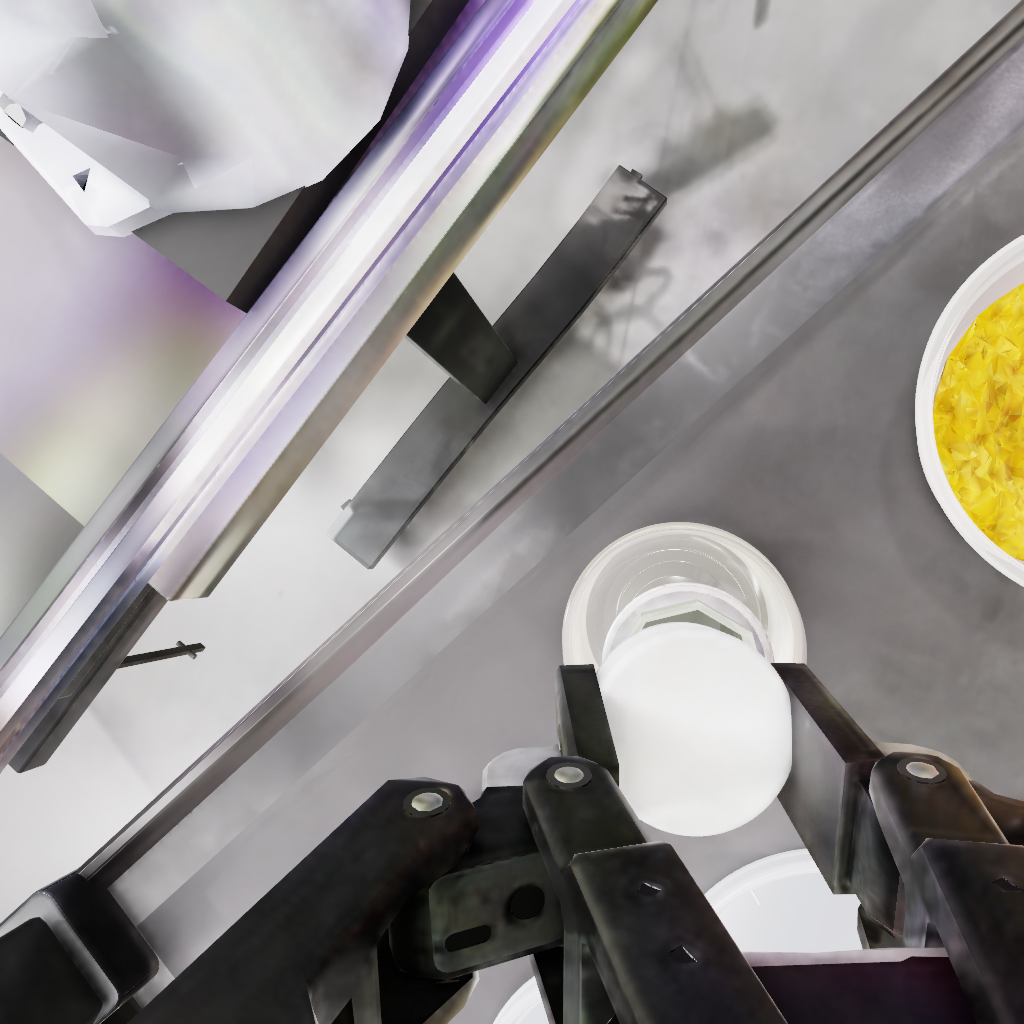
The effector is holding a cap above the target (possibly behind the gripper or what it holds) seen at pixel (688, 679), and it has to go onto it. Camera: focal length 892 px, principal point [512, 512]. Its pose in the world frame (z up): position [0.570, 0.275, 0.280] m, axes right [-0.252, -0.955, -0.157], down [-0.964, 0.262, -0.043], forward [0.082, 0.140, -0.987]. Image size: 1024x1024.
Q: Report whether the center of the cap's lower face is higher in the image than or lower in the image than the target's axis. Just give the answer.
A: Lower
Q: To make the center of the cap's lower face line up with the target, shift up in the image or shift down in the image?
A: Up
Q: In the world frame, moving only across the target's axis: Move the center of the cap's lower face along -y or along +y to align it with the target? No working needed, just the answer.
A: -y
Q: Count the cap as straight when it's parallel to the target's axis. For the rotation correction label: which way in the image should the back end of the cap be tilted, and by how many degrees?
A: Left, 8°
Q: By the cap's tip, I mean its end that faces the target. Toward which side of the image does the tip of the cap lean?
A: Left
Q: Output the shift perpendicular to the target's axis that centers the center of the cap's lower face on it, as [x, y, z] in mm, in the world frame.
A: [5.4, -3.2, 0.0]
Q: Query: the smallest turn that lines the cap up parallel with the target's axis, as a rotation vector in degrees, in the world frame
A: [-8, 0, 0]
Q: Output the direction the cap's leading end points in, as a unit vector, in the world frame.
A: [0.00, 0.15, -0.99]
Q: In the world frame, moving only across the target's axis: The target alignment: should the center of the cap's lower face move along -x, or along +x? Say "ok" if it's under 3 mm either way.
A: +x
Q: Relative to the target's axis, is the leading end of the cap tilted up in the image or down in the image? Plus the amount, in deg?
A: 2° down
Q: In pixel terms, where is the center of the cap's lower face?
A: [680, 718]
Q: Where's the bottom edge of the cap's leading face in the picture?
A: [682, 816]
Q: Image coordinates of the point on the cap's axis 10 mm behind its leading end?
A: [690, 727]
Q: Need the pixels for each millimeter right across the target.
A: 5.4
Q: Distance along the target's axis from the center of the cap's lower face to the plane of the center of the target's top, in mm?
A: Hard to tell from nearly end-on: probably 0 to 17 mm. A look from the side would help.
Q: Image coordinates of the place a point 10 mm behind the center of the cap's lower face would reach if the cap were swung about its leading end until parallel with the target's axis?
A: [682, 729]
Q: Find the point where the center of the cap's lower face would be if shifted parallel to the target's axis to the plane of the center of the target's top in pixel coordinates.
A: [679, 711]
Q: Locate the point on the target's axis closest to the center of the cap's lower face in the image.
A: [690, 684]
